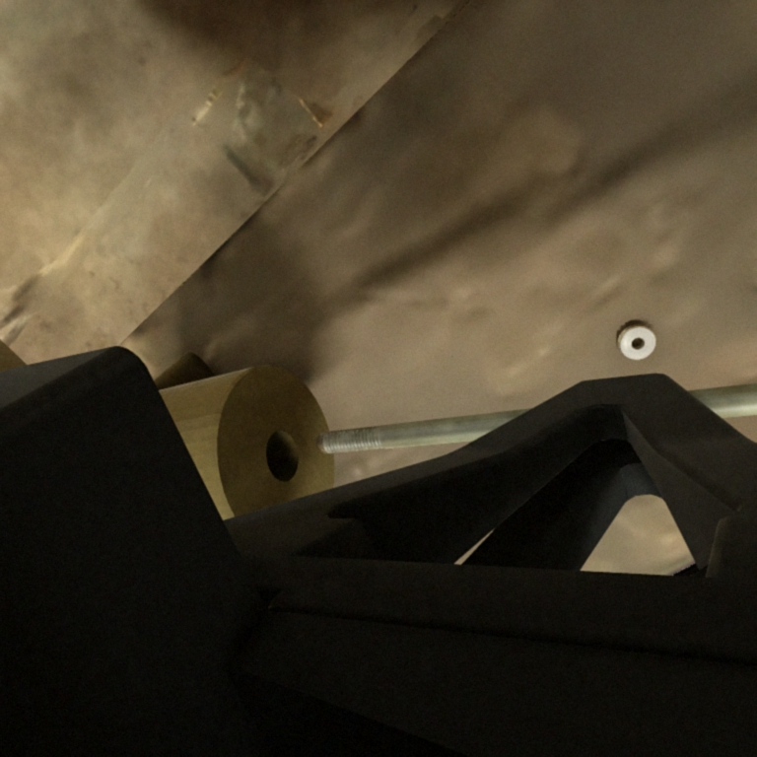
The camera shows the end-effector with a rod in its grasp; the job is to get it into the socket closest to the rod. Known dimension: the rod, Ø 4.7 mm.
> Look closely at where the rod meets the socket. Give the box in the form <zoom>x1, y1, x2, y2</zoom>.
<zoom>250, 390, 410, 550</zoom>
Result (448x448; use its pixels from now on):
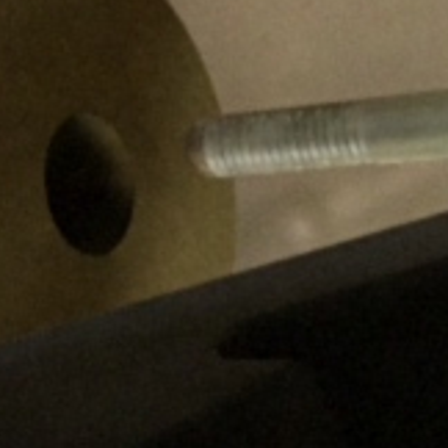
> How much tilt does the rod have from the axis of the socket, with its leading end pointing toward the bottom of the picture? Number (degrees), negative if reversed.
-2.8
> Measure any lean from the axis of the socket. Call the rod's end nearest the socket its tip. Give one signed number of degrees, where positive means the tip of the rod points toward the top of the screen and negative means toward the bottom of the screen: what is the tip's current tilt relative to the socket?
2.8
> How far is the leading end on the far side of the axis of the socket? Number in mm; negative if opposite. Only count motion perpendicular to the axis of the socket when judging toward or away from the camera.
7.4
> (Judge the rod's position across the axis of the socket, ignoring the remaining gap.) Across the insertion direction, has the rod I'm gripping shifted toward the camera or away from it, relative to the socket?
It has shifted away from the camera.
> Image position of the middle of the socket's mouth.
[90, 184]
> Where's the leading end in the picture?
[191, 149]
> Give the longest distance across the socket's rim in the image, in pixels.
143
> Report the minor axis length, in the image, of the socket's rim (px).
88
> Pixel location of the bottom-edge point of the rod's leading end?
[194, 178]
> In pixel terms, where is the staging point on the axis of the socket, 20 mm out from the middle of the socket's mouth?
[328, 147]
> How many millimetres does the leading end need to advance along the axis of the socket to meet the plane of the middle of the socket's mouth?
3.9 mm
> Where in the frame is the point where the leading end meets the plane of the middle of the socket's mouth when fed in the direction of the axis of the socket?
[148, 155]
